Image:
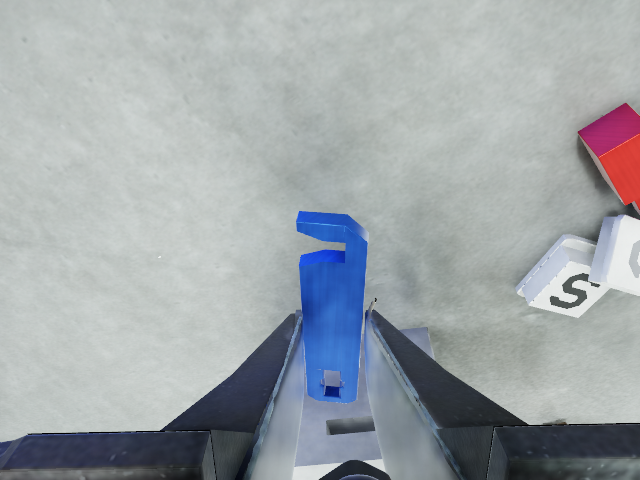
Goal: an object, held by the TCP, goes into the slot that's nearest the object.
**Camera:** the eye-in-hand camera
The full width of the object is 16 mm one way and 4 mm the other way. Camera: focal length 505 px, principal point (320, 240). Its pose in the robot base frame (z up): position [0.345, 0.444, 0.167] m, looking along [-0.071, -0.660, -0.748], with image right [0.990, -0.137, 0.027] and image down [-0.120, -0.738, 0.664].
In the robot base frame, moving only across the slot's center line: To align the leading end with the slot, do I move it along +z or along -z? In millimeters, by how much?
0.1 mm +z
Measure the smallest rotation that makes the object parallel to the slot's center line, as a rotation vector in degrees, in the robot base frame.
[-2, 0, 7]
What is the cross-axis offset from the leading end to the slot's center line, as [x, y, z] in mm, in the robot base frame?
[4.3, 0.0, 0.1]
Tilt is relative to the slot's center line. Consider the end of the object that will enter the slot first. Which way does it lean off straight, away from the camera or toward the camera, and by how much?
Away from the camera, 3°
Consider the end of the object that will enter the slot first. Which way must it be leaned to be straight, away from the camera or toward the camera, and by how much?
Toward the camera, 3°
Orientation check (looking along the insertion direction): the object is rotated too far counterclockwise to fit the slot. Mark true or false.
False
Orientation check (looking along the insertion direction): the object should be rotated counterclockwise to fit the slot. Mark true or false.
True
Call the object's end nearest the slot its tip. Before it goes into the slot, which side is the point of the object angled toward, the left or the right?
It's angled toward the left.
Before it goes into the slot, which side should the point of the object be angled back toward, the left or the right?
It should be angled back toward the right.
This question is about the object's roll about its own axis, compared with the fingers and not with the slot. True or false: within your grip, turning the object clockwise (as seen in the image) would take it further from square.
True
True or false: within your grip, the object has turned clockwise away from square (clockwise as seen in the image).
True
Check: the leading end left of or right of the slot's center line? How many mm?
4.3 mm left
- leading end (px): (332, 396)
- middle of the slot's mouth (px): (351, 425)
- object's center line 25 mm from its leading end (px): (332, 353)
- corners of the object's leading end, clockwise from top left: (313, 389), (352, 393), (352, 404), (311, 400)
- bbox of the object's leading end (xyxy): [311, 389, 352, 404]
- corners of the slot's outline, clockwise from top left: (325, 420), (375, 415), (377, 430), (326, 435)
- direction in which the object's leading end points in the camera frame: [0.02, 0.72, 0.69]
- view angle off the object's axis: 29°
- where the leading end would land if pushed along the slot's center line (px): (339, 426)
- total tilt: 7°
